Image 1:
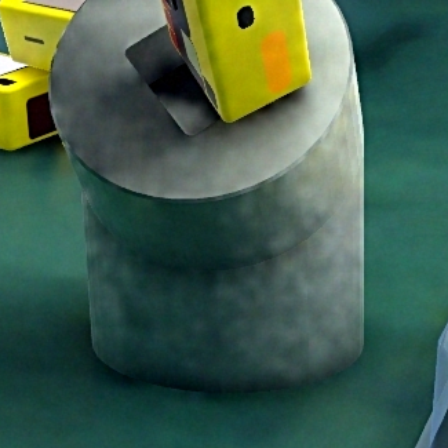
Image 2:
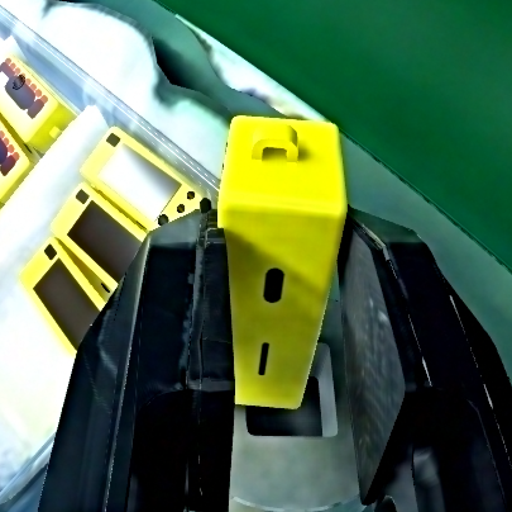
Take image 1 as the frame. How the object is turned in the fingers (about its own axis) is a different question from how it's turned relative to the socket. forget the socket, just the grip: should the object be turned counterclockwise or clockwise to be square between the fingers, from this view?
counterclockwise

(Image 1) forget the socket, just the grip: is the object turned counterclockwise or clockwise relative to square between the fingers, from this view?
clockwise

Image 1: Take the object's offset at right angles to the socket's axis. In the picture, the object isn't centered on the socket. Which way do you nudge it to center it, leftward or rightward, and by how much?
Leftward, 9 mm

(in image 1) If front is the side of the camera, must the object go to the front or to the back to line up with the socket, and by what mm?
To the back, 3 mm.

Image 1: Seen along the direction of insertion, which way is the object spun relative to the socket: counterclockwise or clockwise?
It's spun clockwise.

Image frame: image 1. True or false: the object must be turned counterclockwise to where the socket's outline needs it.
True

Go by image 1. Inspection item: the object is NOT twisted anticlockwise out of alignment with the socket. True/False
True
